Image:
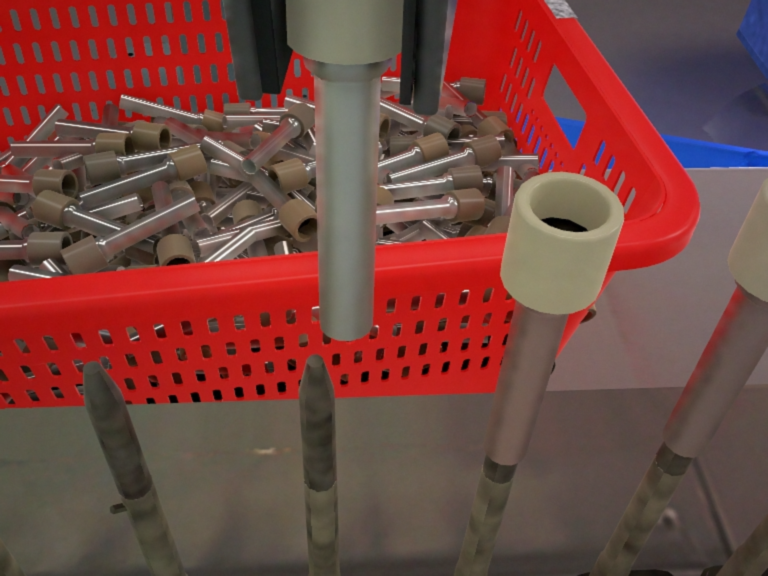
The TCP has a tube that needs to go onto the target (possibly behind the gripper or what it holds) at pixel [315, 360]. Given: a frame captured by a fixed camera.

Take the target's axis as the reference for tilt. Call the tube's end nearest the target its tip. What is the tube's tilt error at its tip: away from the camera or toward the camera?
The tip is off by 8° toward the camera.
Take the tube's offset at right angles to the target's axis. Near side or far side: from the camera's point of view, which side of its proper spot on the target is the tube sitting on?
Far side
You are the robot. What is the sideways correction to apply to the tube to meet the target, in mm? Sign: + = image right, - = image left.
-7.2 mm
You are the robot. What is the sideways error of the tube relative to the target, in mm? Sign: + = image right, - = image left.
+7.2 mm
